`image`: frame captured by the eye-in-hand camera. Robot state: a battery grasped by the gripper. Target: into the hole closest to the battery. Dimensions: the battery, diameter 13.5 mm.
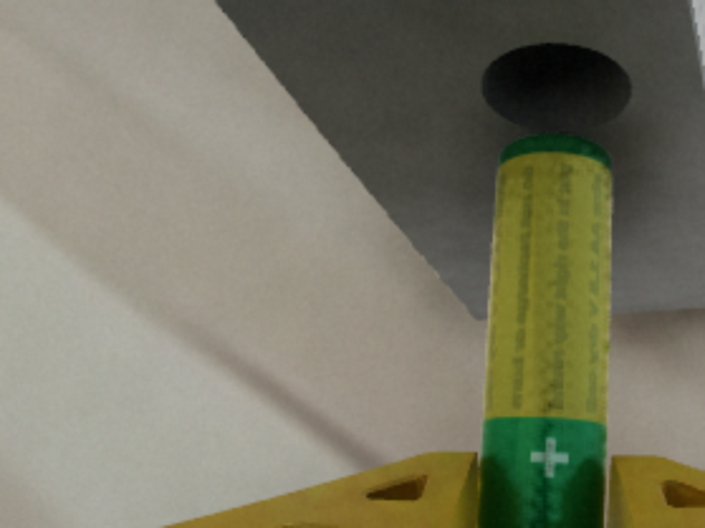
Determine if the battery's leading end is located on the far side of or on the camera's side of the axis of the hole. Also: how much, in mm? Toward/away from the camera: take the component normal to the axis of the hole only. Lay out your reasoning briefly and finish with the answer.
Leading end at x=555, y=151, hole at x=556, y=90
Gap along the axis ≈ 2.3 mm
Pushed straight in, it lands at x=556, y=135
Its miss has a component of 45.5 px away from the camera
Scale that way ≈ 4.83 px/mm
Offset = 45.5 / 4.83 = 9.4 mm
=> far side, 9.4 mm
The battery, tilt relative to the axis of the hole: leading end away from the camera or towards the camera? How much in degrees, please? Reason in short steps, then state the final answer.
If it were straight, the battery would be seen about 58° from end-on
It's seen about 66° from end-on
Its back end leans 66 - 58 = 8° away from the camera, so its leading end points towards the camera
=> towards, 8°
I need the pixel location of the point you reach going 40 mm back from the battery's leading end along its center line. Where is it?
x=541, y=495
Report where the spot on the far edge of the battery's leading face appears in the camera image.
x=554, y=174
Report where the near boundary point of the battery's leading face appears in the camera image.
x=556, y=126
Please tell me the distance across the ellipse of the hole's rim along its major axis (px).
151 px
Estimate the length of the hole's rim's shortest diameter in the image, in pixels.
88 px
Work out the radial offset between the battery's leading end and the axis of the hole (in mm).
9.4 mm
